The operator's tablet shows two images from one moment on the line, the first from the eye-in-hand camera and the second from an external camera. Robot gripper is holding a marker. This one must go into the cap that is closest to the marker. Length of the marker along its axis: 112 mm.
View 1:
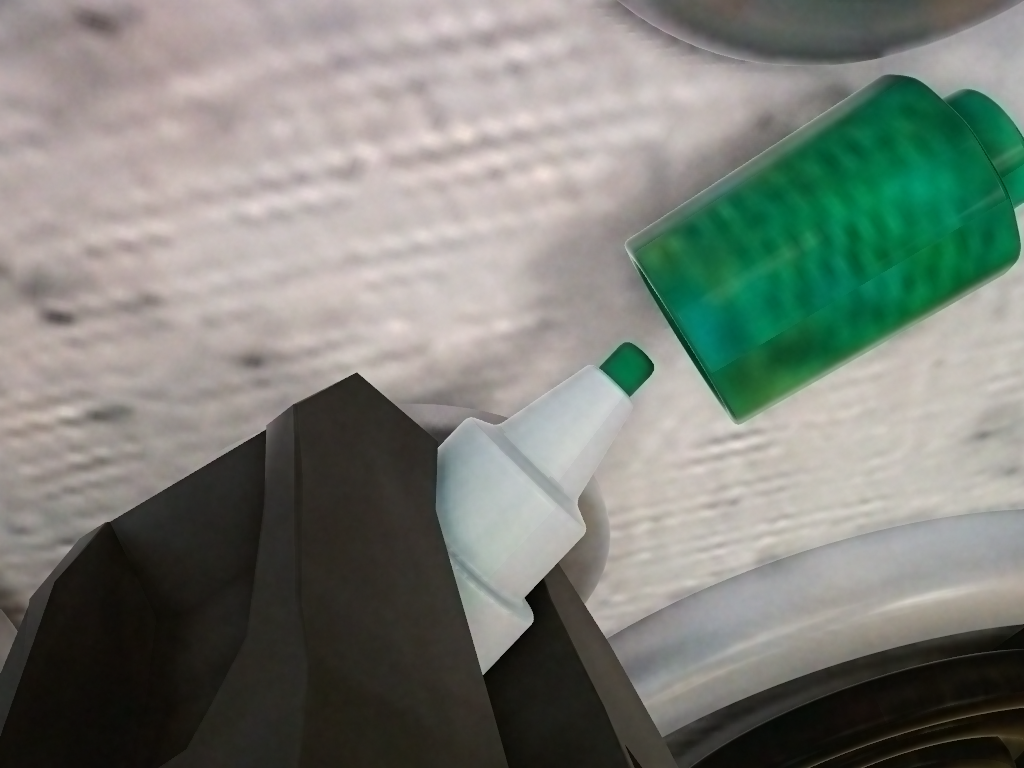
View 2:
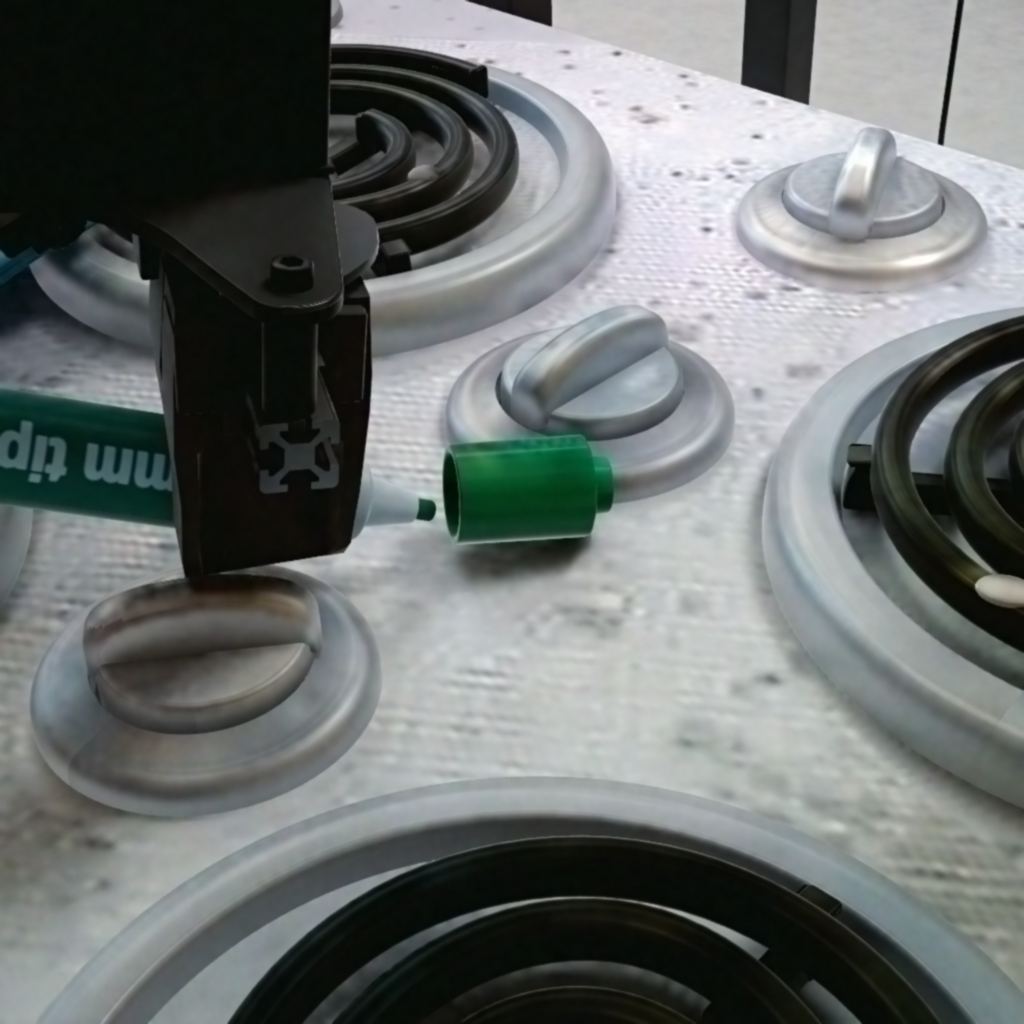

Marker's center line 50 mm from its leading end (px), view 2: (139, 466)
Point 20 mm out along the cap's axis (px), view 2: (332, 502)
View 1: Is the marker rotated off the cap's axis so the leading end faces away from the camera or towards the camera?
Away
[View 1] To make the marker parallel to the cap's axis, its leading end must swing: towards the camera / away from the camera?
Towards
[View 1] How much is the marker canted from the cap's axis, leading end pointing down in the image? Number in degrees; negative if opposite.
-15
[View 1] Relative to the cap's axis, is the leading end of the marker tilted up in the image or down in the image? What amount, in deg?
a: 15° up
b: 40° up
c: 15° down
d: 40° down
a
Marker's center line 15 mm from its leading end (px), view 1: (517, 484)
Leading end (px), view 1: (642, 353)
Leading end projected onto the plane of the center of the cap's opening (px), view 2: (452, 509)
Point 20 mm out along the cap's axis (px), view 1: (469, 462)
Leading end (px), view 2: (433, 511)
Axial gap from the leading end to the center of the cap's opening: 3.2 mm
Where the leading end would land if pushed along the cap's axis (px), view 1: (676, 332)
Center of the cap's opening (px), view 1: (679, 335)
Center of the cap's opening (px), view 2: (451, 494)
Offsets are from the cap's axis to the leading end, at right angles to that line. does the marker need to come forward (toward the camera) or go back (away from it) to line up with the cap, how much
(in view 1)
forward, 2.5 mm
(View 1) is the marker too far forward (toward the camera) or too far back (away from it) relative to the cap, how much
too far back, 2.5 mm
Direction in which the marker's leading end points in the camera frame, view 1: [0.69, -0.72, 0.02]
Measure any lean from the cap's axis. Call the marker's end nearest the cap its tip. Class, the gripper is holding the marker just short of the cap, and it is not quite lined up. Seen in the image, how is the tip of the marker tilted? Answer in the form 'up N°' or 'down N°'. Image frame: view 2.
down 12°
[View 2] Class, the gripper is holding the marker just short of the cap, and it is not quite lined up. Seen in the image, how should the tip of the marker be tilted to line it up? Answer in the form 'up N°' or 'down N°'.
up 12°
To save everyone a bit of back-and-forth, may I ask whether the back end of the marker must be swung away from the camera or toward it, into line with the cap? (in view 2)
Away
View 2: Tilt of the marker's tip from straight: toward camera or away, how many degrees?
Away, 13°
